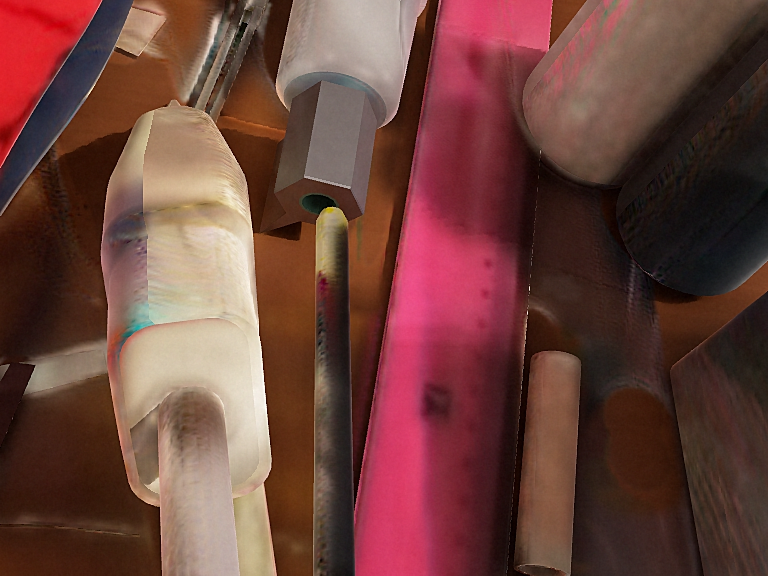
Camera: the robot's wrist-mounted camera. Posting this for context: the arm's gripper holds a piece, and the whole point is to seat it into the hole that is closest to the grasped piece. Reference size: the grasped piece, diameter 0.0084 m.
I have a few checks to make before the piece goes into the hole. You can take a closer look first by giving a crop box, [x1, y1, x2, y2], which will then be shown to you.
[240, 130, 420, 310]
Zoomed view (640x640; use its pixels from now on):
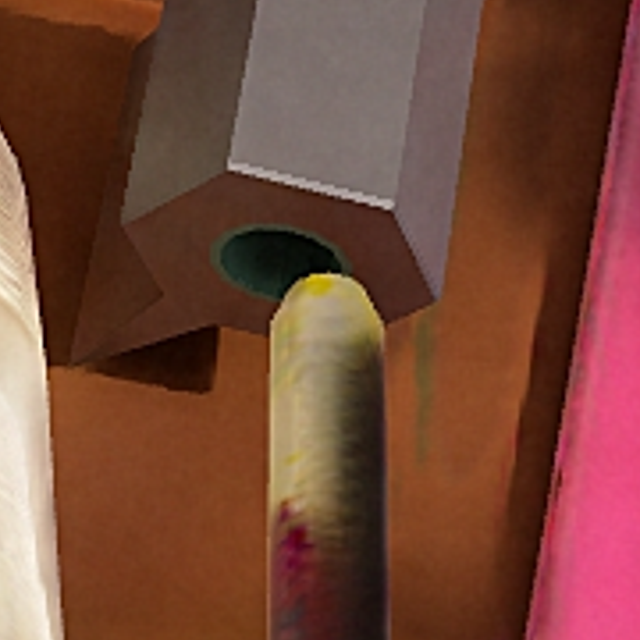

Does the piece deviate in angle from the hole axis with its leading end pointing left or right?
left

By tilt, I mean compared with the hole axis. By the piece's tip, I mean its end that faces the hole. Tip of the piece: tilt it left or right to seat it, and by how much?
Right by 7°

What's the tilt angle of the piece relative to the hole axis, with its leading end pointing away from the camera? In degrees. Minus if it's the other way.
+10

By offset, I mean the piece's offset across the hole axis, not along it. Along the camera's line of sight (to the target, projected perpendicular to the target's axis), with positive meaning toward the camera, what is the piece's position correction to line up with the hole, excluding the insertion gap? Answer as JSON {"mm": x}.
{"mm": -8.6}

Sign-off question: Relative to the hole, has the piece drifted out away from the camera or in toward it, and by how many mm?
In toward the camera, 8.6 mm
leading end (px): [326, 300]
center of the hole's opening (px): [280, 264]
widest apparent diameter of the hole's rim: 123 px
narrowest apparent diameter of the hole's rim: 66 px
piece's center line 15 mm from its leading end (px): [327, 460]
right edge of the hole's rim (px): [342, 275]
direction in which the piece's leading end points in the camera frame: [-0.04, -0.80, 0.60]
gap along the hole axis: 8.0 mm
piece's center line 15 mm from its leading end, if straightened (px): [298, 477]
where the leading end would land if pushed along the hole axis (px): [341, 210]
